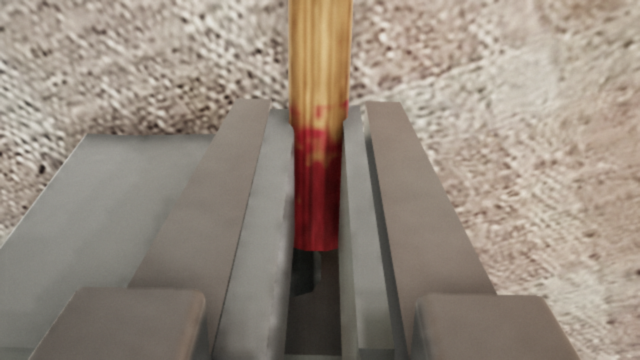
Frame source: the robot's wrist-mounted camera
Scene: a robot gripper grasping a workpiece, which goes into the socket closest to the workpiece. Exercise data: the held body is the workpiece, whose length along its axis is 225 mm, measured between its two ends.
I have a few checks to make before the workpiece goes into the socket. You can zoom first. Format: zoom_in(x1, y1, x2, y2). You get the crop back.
zoom_in(150, 40, 470, 360)
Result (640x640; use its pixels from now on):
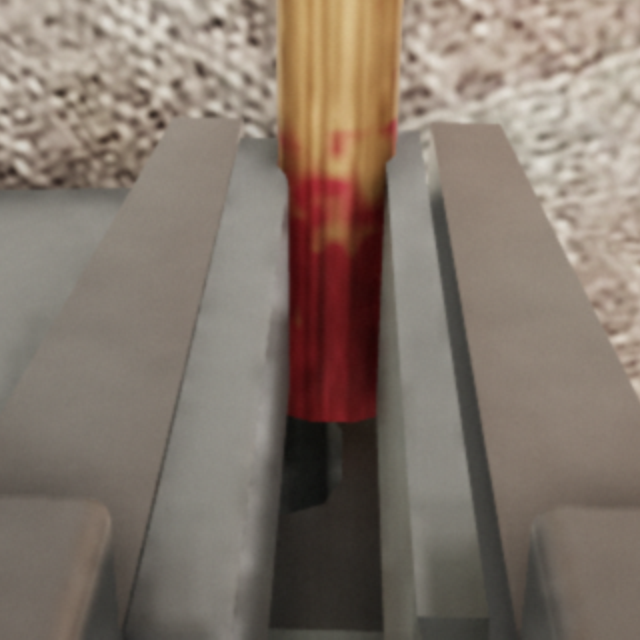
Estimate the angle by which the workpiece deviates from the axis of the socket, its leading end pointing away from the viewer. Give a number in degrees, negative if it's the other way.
+1.4
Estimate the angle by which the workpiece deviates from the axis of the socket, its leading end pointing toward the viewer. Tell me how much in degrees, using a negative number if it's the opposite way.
-1.4
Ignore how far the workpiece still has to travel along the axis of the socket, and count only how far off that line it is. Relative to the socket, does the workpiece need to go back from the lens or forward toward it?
Forward toward the lens, 1.6 mm.
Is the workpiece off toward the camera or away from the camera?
away from the camera
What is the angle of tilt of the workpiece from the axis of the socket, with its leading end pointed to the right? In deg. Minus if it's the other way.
-0.7
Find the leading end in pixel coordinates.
[331, 400]
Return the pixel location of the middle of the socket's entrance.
[252, 453]
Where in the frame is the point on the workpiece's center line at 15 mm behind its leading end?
[336, 189]
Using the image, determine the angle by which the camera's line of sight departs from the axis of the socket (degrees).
50.8°
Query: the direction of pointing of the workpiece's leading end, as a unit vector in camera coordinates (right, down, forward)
[-0.02, 0.84, 0.54]
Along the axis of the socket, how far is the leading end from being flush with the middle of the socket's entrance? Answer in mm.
2.8 mm
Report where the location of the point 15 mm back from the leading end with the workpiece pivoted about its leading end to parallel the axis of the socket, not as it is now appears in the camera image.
[332, 185]
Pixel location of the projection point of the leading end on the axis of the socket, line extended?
[250, 417]
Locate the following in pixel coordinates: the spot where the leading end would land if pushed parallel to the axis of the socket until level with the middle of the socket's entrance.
[331, 435]
